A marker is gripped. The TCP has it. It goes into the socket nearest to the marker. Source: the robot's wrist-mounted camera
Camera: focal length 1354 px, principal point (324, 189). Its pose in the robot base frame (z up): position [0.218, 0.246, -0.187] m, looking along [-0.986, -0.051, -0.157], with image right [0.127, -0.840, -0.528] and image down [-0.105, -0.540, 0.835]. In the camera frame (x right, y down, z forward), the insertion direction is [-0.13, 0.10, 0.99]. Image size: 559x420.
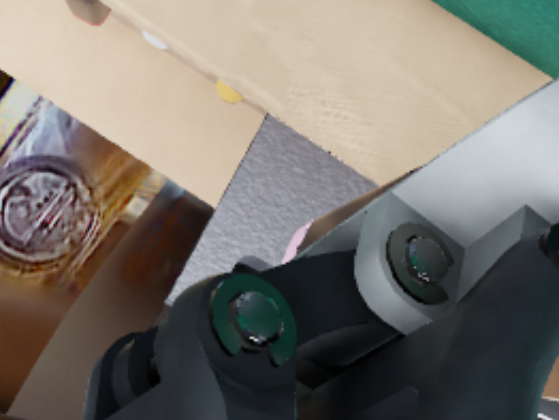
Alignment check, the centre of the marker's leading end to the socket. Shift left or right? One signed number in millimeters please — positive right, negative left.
-1

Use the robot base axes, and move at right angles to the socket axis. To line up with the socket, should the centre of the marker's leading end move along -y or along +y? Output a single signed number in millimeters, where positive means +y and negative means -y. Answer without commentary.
+1

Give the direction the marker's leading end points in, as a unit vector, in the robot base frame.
[-0.90, 0.27, 0.35]

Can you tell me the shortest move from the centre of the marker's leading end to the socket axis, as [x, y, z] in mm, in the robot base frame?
[0.0, 0.7, 0.4]

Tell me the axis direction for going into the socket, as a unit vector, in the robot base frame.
[-1.00, 0.00, 0.00]

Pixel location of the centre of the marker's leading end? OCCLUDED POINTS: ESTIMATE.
(313, 266)

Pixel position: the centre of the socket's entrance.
(254, 289)

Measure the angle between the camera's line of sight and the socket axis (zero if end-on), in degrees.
4.7

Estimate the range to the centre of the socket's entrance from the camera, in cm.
36.6 cm

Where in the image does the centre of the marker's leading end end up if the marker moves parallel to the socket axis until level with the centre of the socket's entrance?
(257, 289)

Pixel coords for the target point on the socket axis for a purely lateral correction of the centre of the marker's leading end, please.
(308, 266)
